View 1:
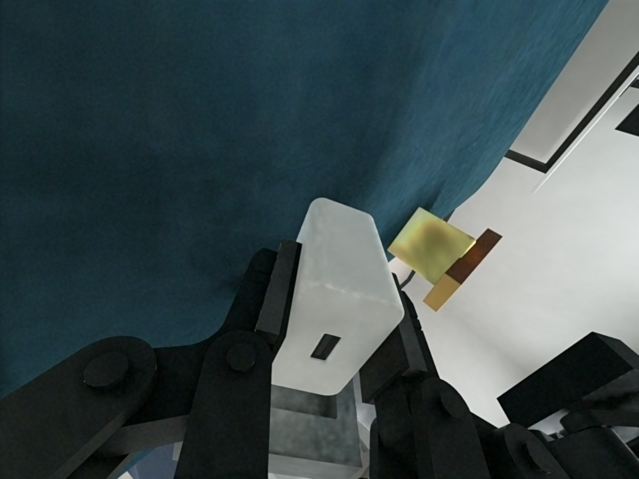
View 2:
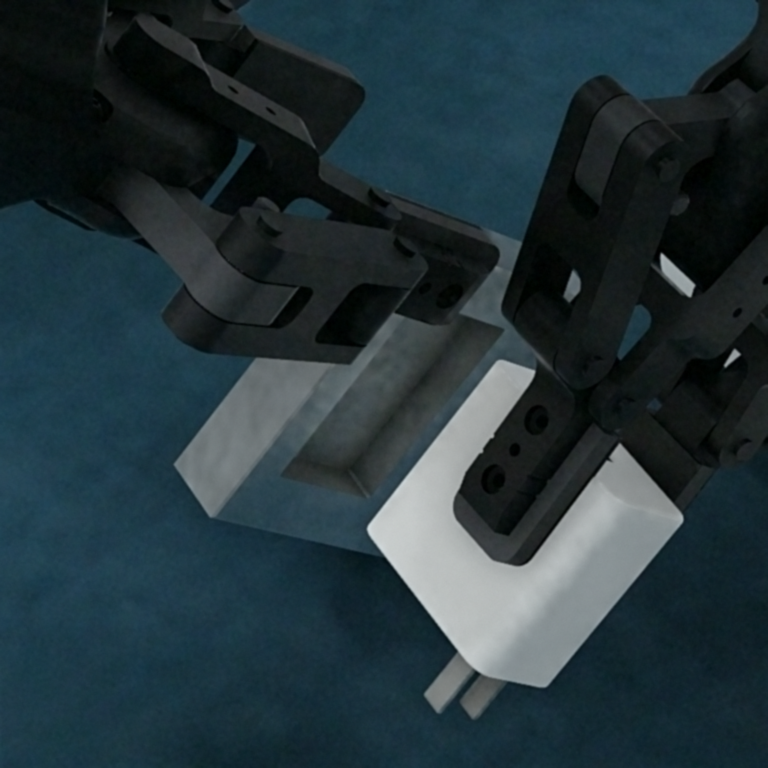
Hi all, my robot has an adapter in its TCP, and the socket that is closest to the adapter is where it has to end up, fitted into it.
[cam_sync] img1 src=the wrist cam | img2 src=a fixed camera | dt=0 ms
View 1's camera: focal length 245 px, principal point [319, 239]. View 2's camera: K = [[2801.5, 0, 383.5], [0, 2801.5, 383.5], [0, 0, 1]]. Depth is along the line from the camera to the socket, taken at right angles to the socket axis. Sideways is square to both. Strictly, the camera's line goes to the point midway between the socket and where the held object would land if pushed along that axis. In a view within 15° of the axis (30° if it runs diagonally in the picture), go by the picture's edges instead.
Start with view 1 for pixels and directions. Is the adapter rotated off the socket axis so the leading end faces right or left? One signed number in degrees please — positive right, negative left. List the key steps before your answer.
Leading end at [303, 329]
50 mm back along its center line: [352, 238]
If it were straight, that would be at [350, 235]
The difference has a component of 2.7 px right
At about 3.07 px/mm, that's 2.7 / 3.07 = 0.9 mm
Its back end leans asin(0.9 / 50) = 1° that way, so its leading end points left
Answer: -1
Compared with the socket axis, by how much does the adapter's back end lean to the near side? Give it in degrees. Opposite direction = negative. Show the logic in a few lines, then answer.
Leading end at [303, 329]
50 mm back along its center line: [352, 238]
If it were straight, that would be at [350, 235]
The difference has a component of 1.4 px to the near side
At about 1.35 px/mm, that's 1.4 / 1.35 = 1.0 mm
Its back end leans asin(1.0 / 50) = 1° that way, so its leading end points to the far side
Answer: 1
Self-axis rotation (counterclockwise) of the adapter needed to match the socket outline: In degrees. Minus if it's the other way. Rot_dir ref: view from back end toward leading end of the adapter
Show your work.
Across its leading end, its midline runs from [274, 321] to [330, 336]
Matched to the socket, that would run from [274, 322] to [330, 336]
So it's rolled about 0°
Answer: 0
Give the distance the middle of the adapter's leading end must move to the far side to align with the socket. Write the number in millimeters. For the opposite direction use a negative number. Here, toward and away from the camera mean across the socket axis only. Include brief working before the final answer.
View 1: leading end at [303, 329], socket at [304, 350]
View 2: leading end at [462, 451], socket at [393, 402]
Let g be the gap along the axis, d the offset away from view 1's camera, and s the offset to the right in view 1
s ≈ -4.9 mm
In view 1 it looks 7.0 mm out along the axis: 0.6 g + 0.8 d + 0.02 s = 7.0
In view 2 it looks 18.4 mm out along the axis: 0.82 g + 0.02 d - 0.58 s = 18.4
Solving: g = 19.1 mm, d = -5.5 mm
Answer: 5.5
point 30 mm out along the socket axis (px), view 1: [326, 310]
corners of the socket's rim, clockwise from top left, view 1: [280, 301], [332, 315], [337, 419], [259, 405]
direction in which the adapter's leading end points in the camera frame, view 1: [-0.35, 0.78, 0.52]
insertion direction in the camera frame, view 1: [-0.34, 0.80, 0.50]
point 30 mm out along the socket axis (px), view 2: [460, 489]
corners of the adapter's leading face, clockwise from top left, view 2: [494, 355], [562, 379], [432, 542], [362, 524]
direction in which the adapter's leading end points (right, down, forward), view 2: [-0.51, -0.62, 0.60]
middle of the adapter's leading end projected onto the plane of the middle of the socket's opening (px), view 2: [419, 396]
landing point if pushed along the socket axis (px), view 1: [290, 354]
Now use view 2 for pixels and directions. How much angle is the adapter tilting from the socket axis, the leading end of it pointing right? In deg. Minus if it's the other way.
-1
